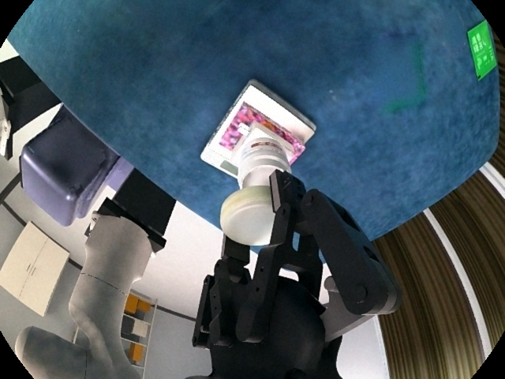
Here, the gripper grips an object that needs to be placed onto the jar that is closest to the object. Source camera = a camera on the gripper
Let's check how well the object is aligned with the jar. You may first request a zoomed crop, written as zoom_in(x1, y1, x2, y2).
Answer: zoom_in(220, 150, 340, 270)
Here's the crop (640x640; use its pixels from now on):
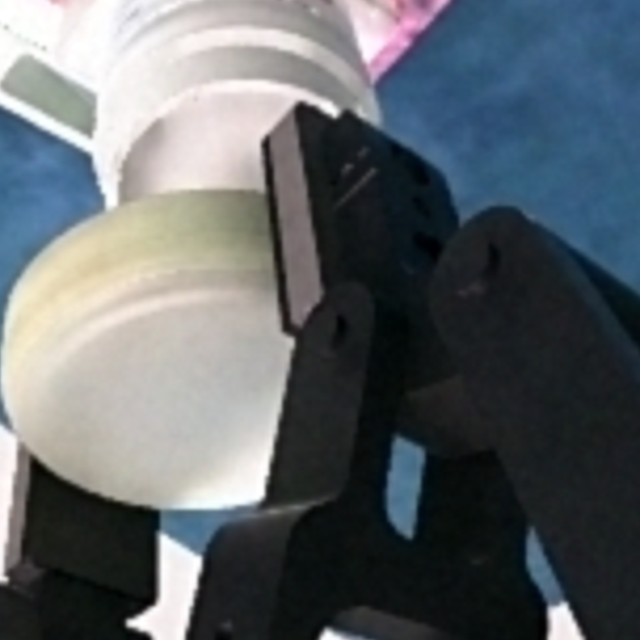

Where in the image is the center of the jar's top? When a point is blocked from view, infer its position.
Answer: [242, 195]

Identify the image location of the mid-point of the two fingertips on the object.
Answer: [204, 299]

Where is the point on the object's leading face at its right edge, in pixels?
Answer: [395, 315]

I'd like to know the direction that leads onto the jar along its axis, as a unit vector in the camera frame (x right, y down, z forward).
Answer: [0.00, -0.65, 0.76]

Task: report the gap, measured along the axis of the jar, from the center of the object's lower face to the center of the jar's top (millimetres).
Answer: 30 mm

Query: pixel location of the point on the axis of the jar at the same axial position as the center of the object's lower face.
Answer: [252, 329]

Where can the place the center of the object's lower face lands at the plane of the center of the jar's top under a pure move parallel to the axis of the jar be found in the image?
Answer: [198, 199]

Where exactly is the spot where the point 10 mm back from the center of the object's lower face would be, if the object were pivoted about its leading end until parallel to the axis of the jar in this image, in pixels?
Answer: [202, 389]

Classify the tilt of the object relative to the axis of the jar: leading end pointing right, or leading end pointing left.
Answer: Left

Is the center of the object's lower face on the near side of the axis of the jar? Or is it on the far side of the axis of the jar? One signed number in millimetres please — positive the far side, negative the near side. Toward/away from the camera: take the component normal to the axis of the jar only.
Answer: 0

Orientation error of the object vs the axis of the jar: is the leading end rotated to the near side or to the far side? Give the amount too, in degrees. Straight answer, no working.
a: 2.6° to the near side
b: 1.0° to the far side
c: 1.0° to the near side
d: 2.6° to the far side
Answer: a

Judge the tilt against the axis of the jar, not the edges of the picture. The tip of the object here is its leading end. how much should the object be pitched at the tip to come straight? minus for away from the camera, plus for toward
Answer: -2.6°

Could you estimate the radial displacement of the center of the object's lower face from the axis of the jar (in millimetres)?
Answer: 7 mm
